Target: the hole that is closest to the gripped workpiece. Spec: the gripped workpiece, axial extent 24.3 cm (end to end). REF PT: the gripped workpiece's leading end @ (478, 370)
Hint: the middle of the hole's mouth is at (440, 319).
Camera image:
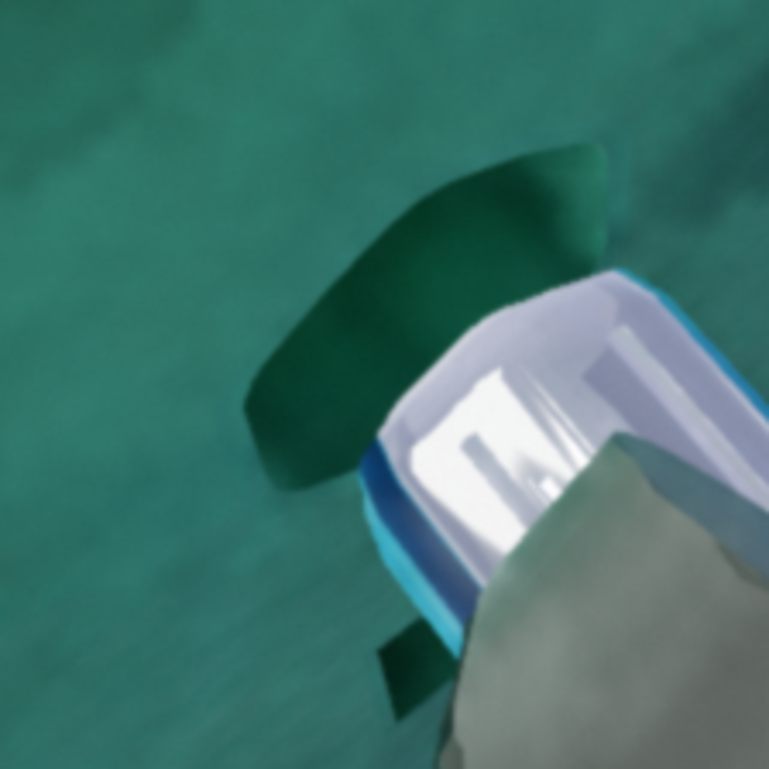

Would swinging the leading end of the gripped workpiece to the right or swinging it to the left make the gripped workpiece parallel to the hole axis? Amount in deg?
Left, 2 degrees

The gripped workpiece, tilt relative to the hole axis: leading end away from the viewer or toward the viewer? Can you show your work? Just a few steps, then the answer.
Leading end at (478, 370)
10 mm back along its center line: (581, 495)
If it were straight, that would be at (584, 489)
The difference has a component of 3.1 px away from the viewer
At about 5.17 px/mm, that's 3.1 / 5.17 = 0.6 mm
Its tail end leans asin(0.6 / 10) = 3° that way, so its leading end points toward the viewer
So: Toward

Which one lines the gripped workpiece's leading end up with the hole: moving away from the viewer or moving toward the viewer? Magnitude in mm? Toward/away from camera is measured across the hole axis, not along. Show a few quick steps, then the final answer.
Leading end at (478, 370), hole at (440, 319)
Gap along the axis ≈ 4.4 mm
Pushed straight in, it lands at (434, 321)
Its miss has a component of 2.8 px toward the viewer
Scale that way ≈ 6.63 px/mm
Offset = 2.8 / 6.63 = 0.4 mm
So: Away, 0.4 mm

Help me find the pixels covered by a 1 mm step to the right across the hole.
16.3

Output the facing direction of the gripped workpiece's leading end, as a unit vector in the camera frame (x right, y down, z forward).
[-0.63, -0.67, 0.40]

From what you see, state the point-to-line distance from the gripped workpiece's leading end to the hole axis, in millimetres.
0.5 mm
